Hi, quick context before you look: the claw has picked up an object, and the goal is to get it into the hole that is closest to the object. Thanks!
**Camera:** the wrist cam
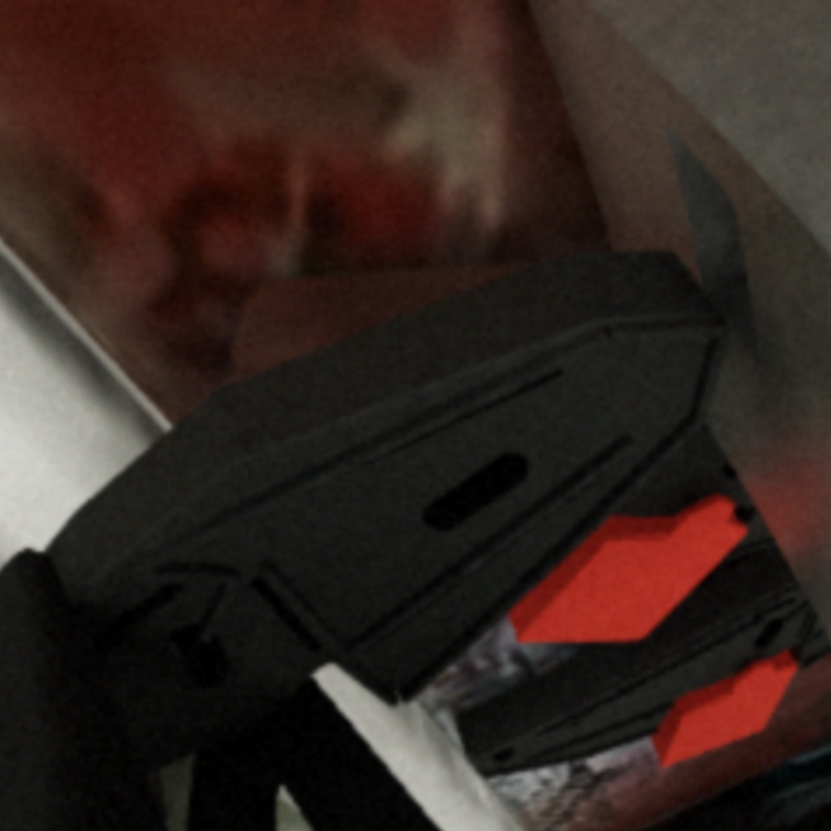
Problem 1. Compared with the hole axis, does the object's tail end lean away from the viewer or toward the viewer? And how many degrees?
10° away

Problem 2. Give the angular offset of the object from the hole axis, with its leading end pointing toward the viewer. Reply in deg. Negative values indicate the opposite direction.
10

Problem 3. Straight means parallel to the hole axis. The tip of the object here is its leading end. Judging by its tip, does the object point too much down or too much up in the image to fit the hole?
up

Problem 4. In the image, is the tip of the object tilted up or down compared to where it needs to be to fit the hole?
up

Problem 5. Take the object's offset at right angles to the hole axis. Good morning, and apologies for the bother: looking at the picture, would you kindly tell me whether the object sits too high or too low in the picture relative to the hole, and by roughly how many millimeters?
Too low, by 3 mm

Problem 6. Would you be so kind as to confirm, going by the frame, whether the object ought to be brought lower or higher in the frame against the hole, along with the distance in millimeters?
Higher, 3 mm

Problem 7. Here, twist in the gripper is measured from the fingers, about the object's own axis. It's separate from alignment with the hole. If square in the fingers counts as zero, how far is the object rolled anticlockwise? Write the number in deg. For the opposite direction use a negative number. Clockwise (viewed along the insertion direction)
1

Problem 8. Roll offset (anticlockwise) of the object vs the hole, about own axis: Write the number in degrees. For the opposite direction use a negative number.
2

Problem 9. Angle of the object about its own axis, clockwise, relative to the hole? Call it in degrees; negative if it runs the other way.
-2

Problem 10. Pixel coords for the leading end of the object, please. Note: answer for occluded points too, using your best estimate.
(704, 289)

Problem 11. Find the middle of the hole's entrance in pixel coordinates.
(717, 250)

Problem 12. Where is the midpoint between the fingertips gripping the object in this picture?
(133, 629)

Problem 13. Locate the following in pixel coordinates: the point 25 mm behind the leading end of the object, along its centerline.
(497, 439)

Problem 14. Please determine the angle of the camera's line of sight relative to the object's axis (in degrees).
88

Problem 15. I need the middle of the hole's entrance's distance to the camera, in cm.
10.4 cm

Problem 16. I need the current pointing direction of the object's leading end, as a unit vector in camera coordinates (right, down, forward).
[0.72, -0.54, -0.44]

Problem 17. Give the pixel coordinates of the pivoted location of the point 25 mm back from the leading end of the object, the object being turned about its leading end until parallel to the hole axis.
(469, 400)

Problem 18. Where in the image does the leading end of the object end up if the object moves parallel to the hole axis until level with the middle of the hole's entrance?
(730, 277)
